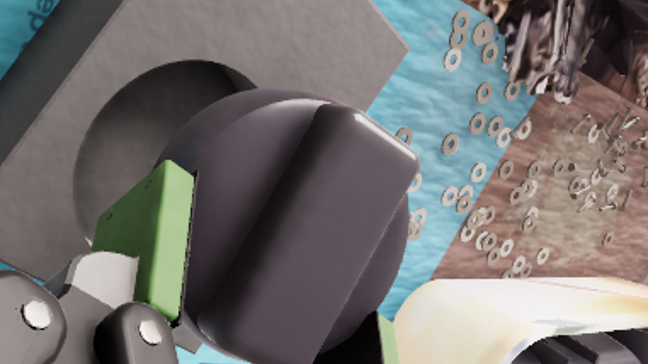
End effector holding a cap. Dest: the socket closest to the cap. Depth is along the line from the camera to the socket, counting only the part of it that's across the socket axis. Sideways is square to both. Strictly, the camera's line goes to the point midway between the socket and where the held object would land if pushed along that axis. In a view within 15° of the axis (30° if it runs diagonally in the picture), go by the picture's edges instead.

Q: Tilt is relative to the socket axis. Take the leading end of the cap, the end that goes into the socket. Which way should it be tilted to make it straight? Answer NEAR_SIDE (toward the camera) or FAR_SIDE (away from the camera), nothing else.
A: NEAR_SIDE
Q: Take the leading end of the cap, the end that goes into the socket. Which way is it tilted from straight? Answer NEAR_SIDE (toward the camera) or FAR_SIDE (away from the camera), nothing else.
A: FAR_SIDE
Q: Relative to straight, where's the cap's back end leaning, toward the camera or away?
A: It's leaning toward the camera.
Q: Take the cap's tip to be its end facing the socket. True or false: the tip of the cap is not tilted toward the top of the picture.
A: True
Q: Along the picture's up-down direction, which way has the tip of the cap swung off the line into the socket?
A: Downward
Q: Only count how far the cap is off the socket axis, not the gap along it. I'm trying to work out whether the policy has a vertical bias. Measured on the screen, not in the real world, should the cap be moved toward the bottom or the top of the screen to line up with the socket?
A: Bottom
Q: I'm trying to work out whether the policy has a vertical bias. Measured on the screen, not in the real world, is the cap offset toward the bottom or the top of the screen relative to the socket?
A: Top
